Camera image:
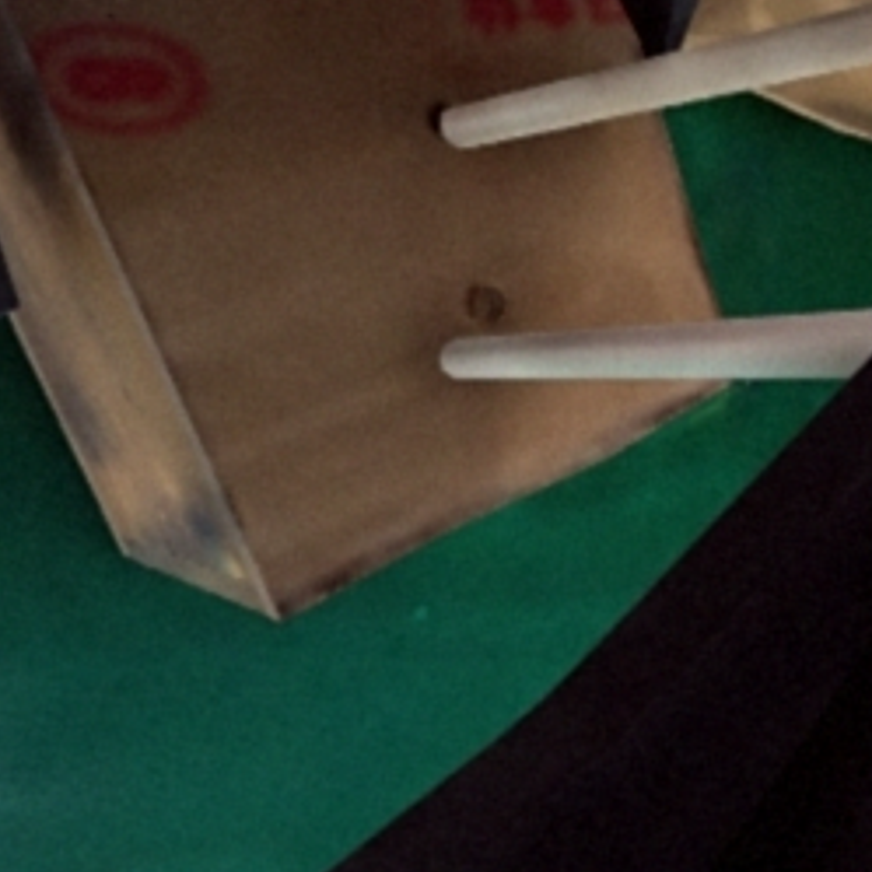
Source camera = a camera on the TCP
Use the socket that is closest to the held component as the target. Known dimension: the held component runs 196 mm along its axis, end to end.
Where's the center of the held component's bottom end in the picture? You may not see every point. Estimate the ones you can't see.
[457, 358]

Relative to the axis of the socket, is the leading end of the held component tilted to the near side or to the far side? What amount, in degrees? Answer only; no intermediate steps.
5° to the far side

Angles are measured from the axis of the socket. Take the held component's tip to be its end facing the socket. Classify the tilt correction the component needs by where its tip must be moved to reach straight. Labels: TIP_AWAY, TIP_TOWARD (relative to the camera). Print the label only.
TIP_TOWARD

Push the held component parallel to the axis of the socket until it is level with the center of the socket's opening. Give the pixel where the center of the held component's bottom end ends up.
[446, 357]

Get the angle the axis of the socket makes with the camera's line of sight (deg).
26

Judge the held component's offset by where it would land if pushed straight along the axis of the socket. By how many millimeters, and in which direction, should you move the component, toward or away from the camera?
5.5 mm away from the camera

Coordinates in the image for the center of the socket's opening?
[489, 303]

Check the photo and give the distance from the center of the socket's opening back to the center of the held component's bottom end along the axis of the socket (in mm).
3.1

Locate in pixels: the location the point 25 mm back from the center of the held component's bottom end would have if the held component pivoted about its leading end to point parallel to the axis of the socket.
[562, 365]
